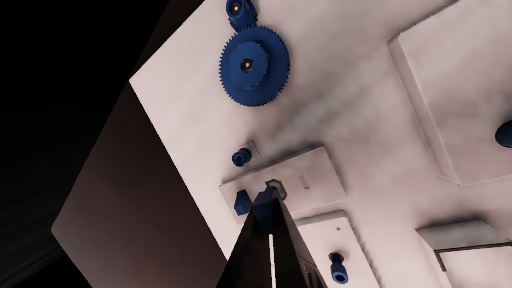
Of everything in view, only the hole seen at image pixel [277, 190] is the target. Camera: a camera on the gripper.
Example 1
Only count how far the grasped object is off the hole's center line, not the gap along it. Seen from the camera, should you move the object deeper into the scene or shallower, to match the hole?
Deeper

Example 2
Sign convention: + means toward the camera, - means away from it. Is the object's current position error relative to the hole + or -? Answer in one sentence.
The error is +.
